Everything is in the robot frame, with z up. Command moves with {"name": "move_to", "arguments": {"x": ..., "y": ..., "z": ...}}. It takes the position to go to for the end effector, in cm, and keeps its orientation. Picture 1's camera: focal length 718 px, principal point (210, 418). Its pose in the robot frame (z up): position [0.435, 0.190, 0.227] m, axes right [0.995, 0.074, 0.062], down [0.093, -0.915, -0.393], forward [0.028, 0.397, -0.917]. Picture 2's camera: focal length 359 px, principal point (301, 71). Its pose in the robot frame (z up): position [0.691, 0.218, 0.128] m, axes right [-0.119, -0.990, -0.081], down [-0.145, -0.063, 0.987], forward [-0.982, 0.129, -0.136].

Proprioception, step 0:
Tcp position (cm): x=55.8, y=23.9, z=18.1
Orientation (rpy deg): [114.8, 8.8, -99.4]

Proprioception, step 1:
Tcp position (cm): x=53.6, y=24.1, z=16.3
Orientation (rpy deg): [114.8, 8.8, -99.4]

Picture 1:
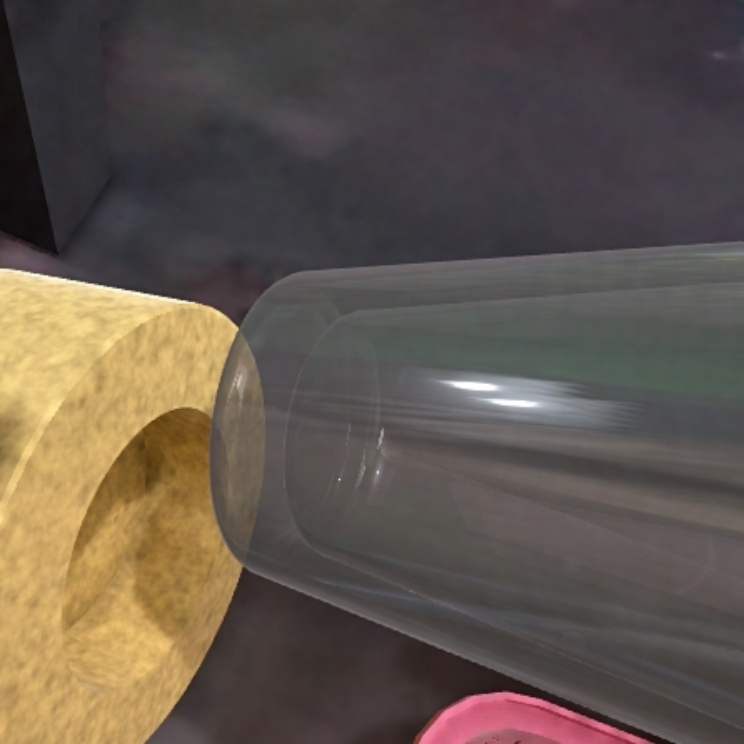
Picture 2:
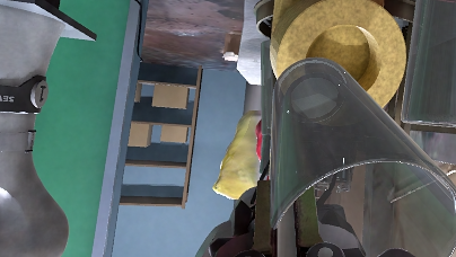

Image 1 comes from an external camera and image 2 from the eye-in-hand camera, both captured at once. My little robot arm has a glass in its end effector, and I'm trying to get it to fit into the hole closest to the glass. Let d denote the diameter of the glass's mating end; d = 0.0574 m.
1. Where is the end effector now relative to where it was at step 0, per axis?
x=-2.2, y=0.2, z=-1.8
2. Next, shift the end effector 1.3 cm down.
{"name": "move_to", "arguments": {"x": 53.6, "y": 24.1, "z": 15.0}}
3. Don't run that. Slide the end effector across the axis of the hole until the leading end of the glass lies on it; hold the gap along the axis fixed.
{"name": "move_to", "arguments": {"x": 53.4, "y": 21.5, "z": 14.6}}
